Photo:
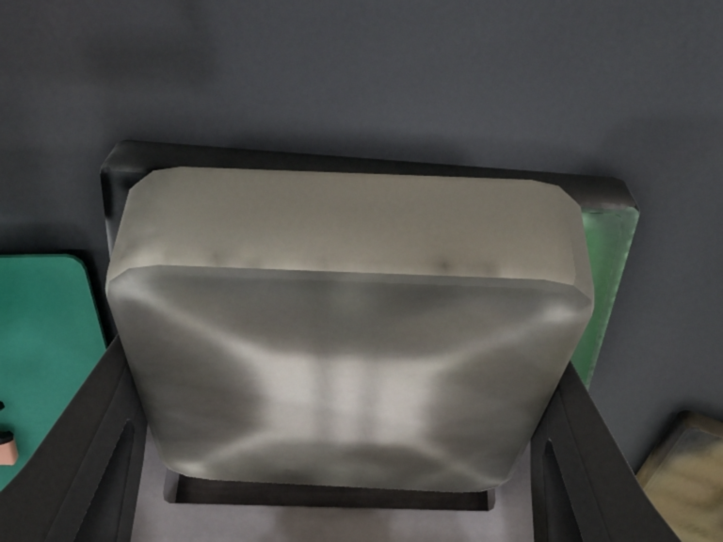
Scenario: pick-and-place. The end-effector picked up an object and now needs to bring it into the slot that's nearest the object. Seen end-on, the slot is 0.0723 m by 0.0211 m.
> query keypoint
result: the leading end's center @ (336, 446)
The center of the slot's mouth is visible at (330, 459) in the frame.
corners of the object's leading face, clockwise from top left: (197, 399), (479, 414), (484, 496), (183, 481)
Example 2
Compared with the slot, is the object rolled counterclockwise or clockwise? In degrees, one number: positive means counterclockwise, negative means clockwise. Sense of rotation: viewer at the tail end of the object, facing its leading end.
0
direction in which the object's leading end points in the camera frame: [-0.05, 0.59, 0.80]
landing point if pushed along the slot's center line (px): (338, 460)
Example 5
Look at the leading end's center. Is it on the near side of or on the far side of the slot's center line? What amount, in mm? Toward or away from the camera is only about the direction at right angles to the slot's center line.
near side, 0.4 mm
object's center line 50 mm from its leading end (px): (344, 318)
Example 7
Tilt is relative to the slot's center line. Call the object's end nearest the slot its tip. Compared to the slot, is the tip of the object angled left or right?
Left.
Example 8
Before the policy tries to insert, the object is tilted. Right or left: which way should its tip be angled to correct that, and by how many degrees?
Right, 4 degrees
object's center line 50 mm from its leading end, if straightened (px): (326, 338)
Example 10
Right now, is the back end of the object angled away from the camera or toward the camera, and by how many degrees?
Away from the camera, 4 degrees
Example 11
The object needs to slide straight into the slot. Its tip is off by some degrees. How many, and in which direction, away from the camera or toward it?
4 degrees, toward the camera.
